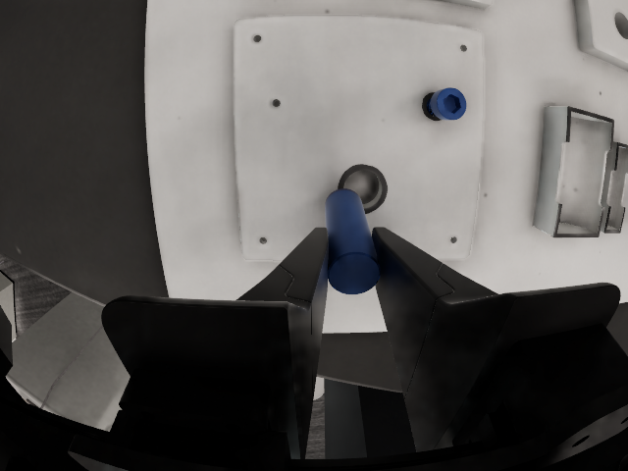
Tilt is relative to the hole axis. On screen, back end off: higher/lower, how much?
Lower, 11°

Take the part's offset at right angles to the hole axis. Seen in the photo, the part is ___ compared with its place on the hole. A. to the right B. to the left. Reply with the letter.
B

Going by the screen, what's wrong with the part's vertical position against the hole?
It's low

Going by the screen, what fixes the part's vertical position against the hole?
Bring it higher

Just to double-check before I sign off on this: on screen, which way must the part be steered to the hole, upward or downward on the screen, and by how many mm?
Upward, 6.6 mm
